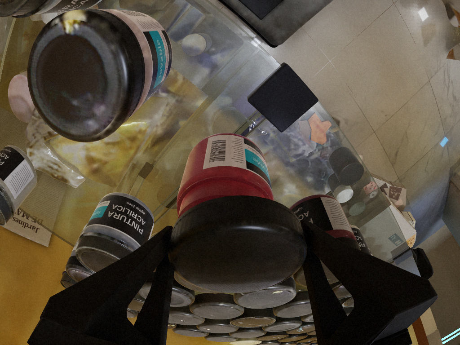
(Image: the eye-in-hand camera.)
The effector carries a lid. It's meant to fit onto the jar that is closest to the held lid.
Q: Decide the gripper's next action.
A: Move the lid 7 mm to the left and 14 mm away from the viewer. Then push it straight on.
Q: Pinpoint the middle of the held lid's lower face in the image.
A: (237, 243)
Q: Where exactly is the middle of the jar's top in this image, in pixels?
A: (224, 229)
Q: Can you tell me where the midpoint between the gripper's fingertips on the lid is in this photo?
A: (237, 232)
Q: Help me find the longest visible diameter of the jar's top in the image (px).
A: 96
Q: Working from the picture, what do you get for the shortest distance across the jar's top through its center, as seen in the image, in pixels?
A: 60
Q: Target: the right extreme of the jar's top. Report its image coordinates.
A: (272, 229)
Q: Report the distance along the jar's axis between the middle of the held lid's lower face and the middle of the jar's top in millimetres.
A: 21 mm
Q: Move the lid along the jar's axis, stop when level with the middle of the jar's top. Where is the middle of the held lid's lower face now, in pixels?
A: (236, 214)
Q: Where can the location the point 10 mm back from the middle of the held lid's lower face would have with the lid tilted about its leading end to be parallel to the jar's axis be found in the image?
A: (237, 259)
